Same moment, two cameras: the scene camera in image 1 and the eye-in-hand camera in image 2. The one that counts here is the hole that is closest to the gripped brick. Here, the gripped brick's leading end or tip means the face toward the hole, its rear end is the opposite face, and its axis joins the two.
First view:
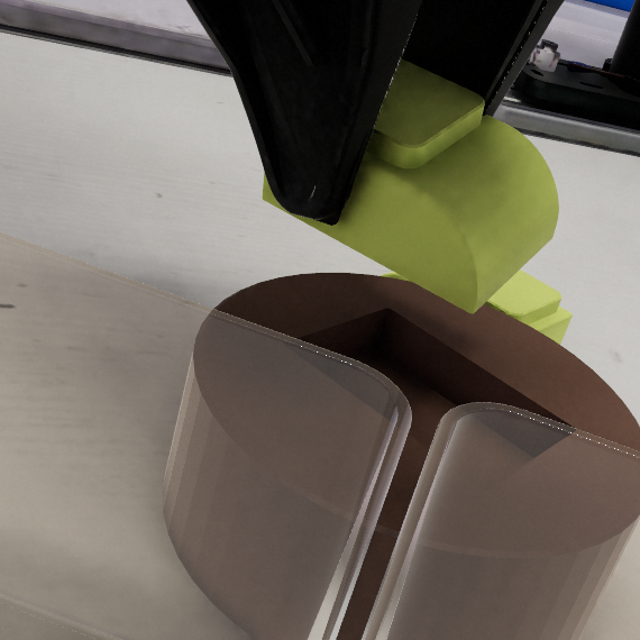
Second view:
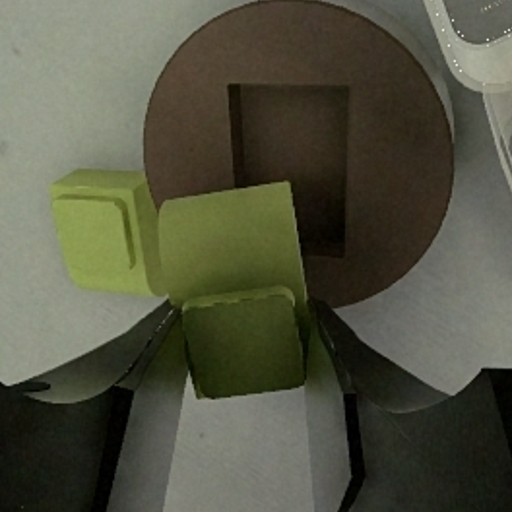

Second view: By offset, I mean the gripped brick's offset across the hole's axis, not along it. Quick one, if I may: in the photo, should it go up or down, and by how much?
Up, 20 mm

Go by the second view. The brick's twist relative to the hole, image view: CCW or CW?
CCW

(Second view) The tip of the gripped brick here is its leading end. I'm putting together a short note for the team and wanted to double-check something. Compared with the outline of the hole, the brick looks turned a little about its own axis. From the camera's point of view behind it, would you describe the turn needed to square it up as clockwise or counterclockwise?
Clockwise

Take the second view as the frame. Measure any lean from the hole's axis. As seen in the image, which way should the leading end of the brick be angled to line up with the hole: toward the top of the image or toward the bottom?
top

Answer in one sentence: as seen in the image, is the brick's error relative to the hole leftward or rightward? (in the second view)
Its error is leftward.

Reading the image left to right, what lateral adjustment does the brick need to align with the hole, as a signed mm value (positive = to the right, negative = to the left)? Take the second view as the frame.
+6 mm

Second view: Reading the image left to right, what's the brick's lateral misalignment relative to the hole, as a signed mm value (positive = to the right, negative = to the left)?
-6 mm

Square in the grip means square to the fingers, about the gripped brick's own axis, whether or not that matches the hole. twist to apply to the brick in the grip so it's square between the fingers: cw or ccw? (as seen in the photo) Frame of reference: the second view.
cw

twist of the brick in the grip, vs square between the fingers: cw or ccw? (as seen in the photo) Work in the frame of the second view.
ccw

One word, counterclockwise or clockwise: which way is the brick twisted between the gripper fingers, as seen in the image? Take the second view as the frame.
counterclockwise

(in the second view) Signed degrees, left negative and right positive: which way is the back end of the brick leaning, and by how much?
+14°

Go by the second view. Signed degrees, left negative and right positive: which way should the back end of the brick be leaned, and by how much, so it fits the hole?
-14°

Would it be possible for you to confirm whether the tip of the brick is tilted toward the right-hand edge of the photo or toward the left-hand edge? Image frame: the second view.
It is tilted toward the left-hand edge.
